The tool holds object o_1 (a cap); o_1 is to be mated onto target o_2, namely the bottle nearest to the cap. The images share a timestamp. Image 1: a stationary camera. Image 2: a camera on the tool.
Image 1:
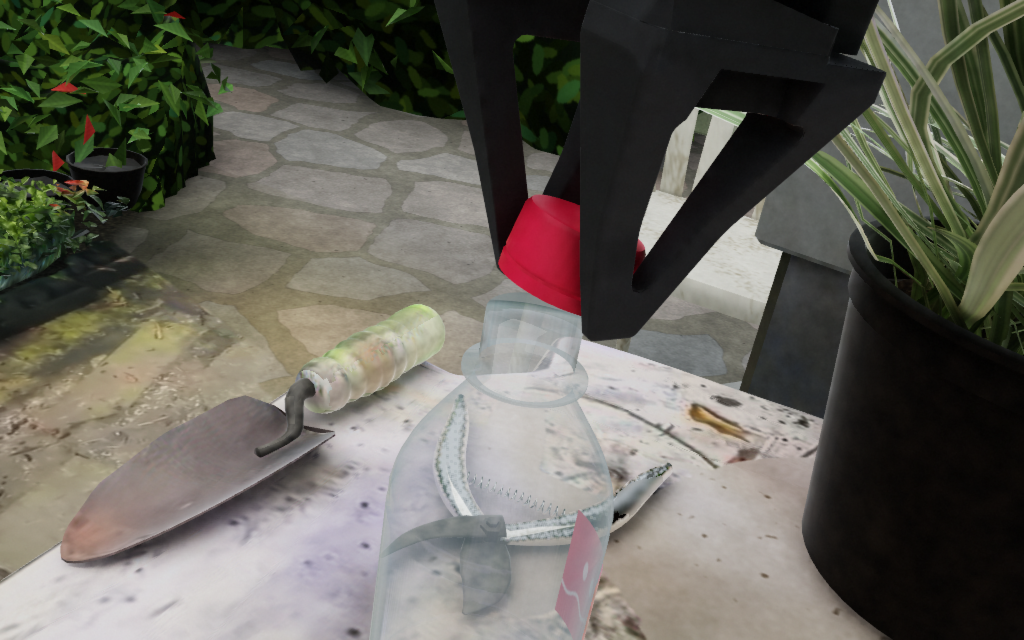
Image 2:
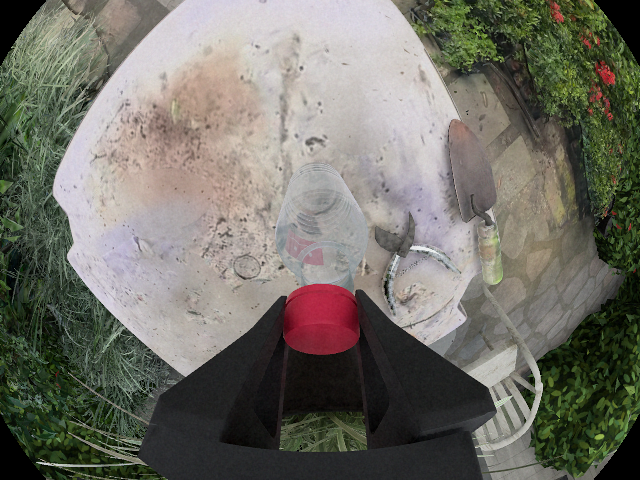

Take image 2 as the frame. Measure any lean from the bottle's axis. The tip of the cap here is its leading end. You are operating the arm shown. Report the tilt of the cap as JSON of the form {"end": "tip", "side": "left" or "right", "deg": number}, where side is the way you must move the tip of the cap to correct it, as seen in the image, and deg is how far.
{"end": "tip", "side": "left", "deg": 4}

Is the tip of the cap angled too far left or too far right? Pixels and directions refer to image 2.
Too far right

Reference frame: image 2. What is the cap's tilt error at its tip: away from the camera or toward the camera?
The tip is off by 15° toward the camera.

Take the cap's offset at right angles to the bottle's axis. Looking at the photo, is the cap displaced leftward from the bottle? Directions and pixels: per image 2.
Yes

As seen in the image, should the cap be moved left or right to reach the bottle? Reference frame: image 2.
Right

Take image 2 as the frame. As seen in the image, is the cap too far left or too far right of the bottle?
Too far left

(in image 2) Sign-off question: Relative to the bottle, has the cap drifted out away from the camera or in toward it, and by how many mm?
Out away from the camera, 2 mm

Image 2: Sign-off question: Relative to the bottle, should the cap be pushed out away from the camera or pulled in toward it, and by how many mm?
In toward the camera, 2 mm
